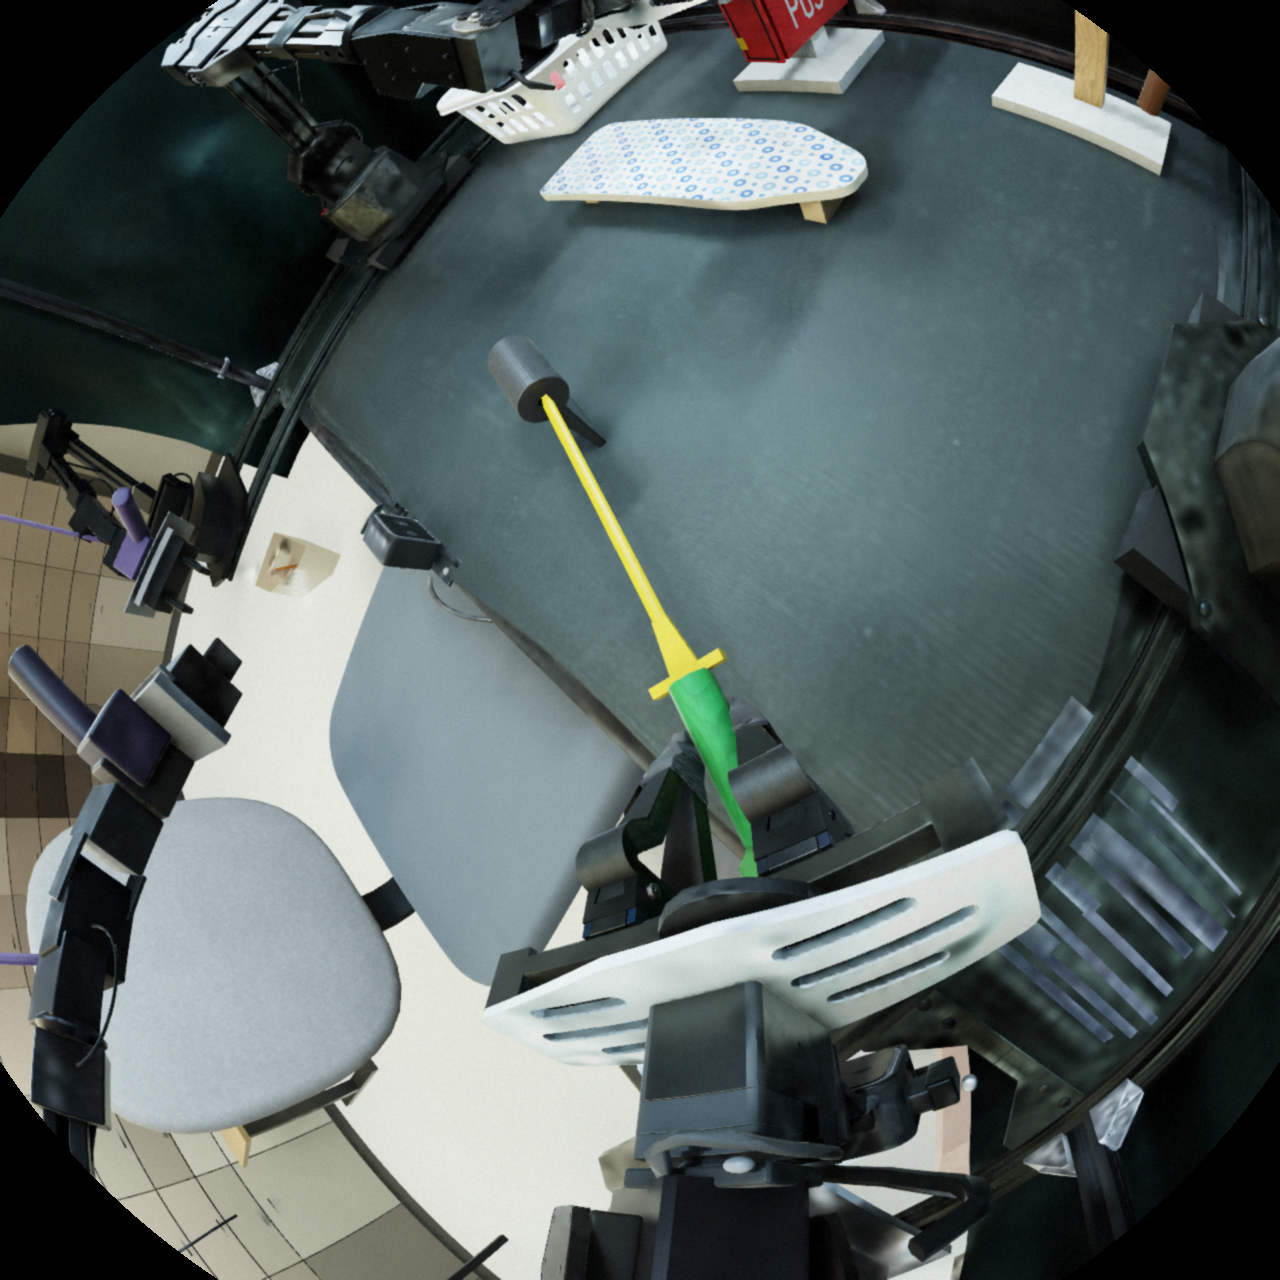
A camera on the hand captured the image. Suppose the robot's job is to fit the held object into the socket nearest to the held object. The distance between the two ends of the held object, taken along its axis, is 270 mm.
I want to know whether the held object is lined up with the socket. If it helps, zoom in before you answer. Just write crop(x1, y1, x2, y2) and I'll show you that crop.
crop(510, 350, 610, 450)
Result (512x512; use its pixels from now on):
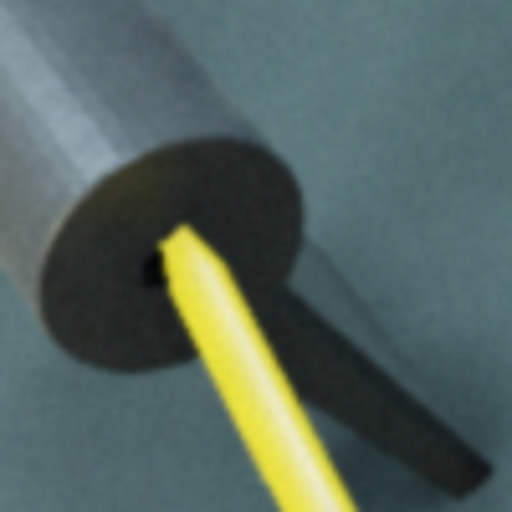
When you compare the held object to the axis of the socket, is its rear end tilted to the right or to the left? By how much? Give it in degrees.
left, 6°
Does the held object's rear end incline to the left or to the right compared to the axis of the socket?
left
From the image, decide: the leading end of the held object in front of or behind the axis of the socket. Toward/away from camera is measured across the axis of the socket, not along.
in front
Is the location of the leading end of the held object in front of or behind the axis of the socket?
in front
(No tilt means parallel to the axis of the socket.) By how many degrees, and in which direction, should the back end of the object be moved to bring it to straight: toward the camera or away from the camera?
2°, toward the camera
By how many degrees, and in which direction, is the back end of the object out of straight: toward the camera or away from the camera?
2°, away from the camera
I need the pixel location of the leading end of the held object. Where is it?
[173, 235]
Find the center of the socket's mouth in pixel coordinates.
[173, 258]
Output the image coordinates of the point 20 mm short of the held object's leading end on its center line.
[236, 355]
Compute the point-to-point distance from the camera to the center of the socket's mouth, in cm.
30.3 cm
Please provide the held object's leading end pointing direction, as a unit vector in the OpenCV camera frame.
[-0.42, -0.86, 0.29]
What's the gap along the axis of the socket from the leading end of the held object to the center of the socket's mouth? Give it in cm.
0.4 cm
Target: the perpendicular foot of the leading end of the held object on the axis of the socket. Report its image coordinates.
[188, 278]
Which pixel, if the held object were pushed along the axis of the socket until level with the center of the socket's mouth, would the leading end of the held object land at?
[158, 215]
